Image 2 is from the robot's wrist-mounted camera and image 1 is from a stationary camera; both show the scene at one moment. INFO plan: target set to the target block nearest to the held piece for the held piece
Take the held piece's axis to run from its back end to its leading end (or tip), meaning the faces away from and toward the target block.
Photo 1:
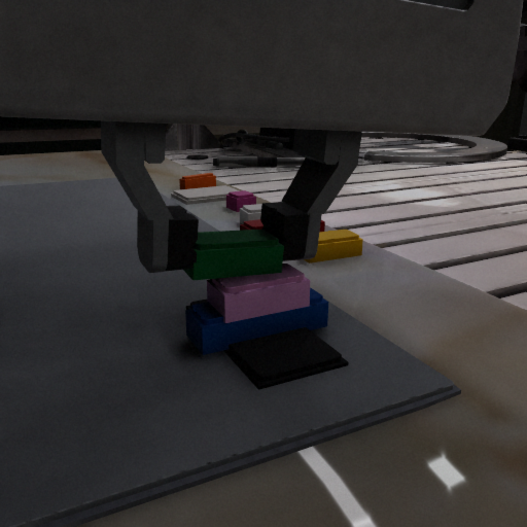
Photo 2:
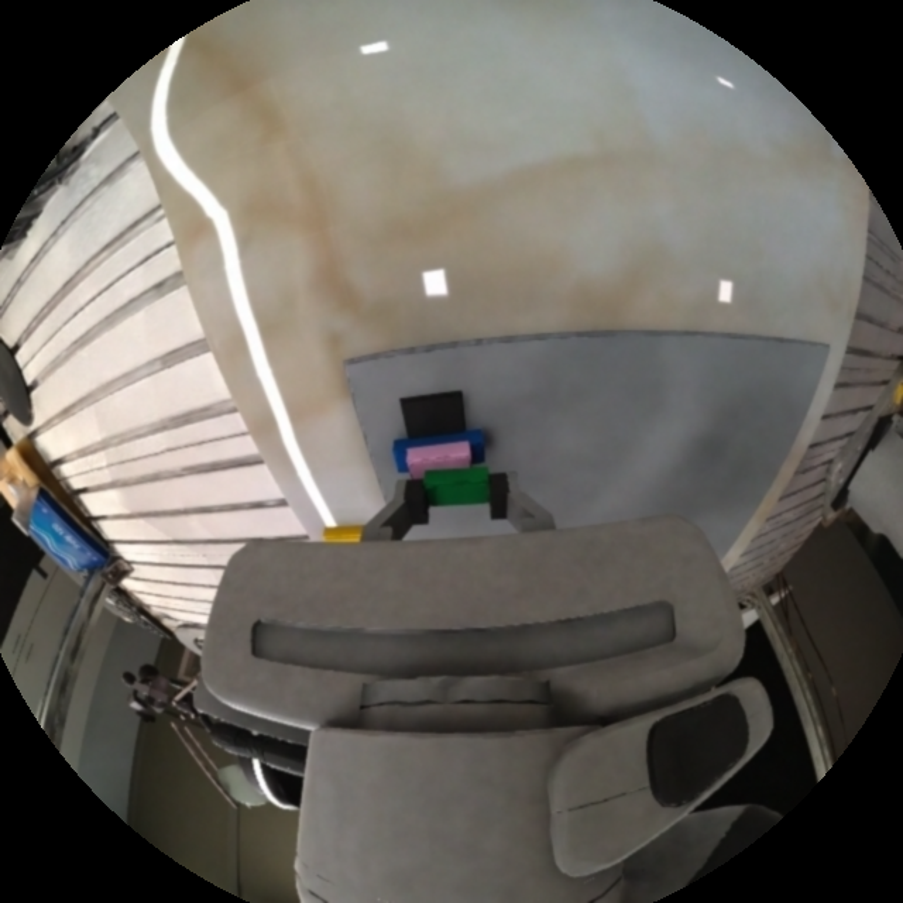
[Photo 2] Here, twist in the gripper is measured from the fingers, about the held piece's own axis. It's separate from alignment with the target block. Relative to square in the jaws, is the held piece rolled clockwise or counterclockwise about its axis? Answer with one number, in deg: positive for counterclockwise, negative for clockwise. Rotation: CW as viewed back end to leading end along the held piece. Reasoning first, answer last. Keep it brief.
Across its leading end, its midline runs from (426, 481) to (488, 478)
Square in the fingers, that would run from (426, 482) to (488, 477)
So it's rolled about 2° clockwise
=> -2
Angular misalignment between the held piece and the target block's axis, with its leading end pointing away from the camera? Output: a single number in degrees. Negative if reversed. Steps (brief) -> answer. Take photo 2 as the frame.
If it were straight, the held piece would be seen about 43° from end-on
It's seen about 42° from end-on
Its back end leans 43 - 42 = 1° towards the camera, so its leading end points away from the camera
=> +1
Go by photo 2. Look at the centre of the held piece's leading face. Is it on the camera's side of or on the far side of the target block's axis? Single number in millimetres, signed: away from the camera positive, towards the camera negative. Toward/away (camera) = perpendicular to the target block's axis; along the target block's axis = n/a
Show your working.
Photo 2: leading end at (457, 480), target block at (440, 471)
Photo 1: leading end at (230, 268), target block at (258, 274)
Let g be the gap along the axis, d the offset away from photo 2's camera, and s the offset to the right in photo 2
s ≈ 8.1 mm
In photo 2 it looks 5.2 mm out along the axis: 0.66 g + 0.75 d - 0.03 s = 5.2
In photo 1 it looks 2.1 mm out along the axis: 0.94 g + 0.32 d - 0.14 s = 2.1
Solving: g = 1.4 mm, d = 6.0 mm
=> +6.0
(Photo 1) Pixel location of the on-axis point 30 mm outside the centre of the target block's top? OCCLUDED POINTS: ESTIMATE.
(259, 187)
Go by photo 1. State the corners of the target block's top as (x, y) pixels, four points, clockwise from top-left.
(210, 274), (287, 262), (307, 274), (226, 288)
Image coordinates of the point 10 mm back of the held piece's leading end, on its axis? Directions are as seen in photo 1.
(231, 240)
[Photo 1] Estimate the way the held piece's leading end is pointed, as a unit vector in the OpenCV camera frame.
[-0.08, 0.94, 0.32]
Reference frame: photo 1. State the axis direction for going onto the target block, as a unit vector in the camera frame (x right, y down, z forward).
[-0.01, 0.94, 0.33]
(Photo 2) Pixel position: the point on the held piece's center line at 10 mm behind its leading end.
(457, 493)
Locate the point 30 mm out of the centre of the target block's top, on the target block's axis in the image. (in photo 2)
(443, 515)
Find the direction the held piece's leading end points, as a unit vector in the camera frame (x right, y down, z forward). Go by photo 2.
[0.00, -0.61, 0.80]
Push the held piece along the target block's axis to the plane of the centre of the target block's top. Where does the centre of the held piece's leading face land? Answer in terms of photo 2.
(457, 478)
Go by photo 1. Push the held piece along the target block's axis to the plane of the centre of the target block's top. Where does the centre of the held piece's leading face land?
(230, 272)
